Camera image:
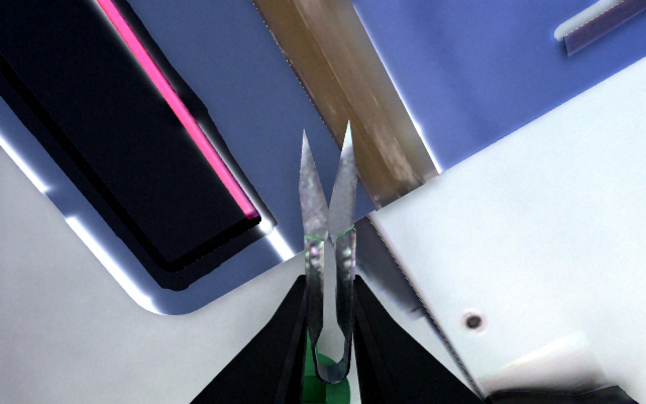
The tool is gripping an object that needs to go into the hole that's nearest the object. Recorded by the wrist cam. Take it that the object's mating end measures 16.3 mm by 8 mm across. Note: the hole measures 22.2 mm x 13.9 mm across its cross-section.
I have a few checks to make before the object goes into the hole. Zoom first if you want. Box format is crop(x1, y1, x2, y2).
crop(230, 224, 410, 404)
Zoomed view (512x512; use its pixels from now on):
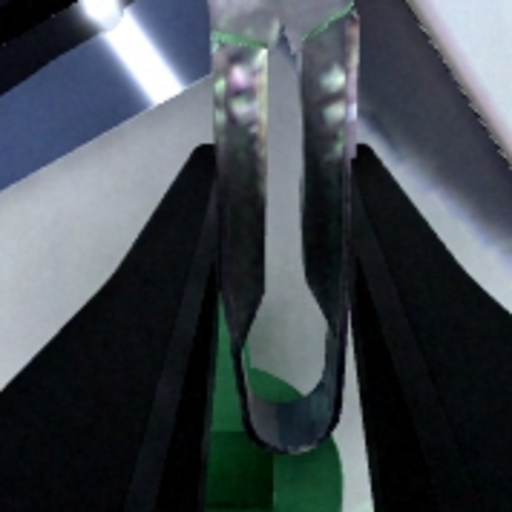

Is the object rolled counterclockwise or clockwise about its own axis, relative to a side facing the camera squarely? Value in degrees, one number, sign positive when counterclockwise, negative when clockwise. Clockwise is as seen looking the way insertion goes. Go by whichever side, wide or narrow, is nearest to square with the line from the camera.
8

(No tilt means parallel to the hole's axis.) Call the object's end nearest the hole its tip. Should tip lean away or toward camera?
toward

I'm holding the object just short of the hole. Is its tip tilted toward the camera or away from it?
Away from the camera.

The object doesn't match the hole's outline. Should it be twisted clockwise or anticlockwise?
clockwise

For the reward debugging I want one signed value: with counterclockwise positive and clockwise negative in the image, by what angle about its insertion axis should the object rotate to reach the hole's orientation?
-6°

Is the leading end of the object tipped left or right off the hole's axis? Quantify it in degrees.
1 degree right

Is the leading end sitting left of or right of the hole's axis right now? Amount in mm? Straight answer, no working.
13.7 mm right

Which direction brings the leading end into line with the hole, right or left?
Left
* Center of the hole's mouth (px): [205, 468]
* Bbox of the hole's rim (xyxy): [129, 430, 273, 510]
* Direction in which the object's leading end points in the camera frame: [0.02, 0.95, 0.31]
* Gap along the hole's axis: 7.6 mm
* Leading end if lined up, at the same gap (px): [204, 430]
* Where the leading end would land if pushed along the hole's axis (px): [289, 469]
